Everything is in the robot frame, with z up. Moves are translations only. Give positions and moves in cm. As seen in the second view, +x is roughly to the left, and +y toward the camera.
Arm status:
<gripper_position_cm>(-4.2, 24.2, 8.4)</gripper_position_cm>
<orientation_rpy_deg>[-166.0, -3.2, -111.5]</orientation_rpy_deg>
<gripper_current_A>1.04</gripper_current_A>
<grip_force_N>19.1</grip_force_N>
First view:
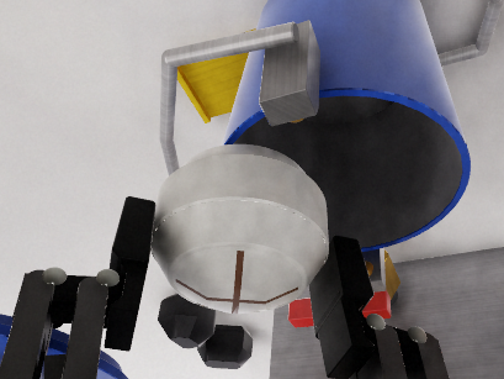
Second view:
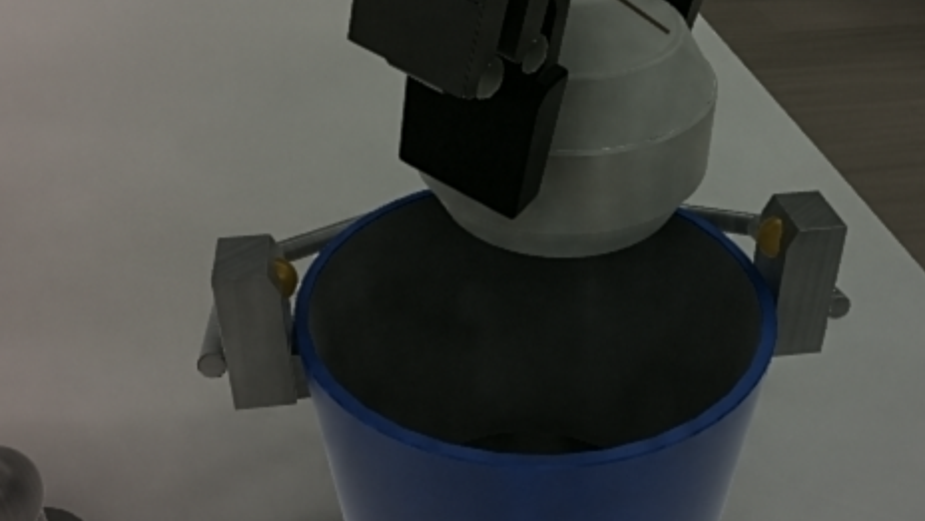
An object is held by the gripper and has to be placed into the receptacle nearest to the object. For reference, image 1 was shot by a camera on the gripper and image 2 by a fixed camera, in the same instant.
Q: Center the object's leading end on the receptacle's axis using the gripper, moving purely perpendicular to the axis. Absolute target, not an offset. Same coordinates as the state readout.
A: (-4.2, 26.8, 8.4)
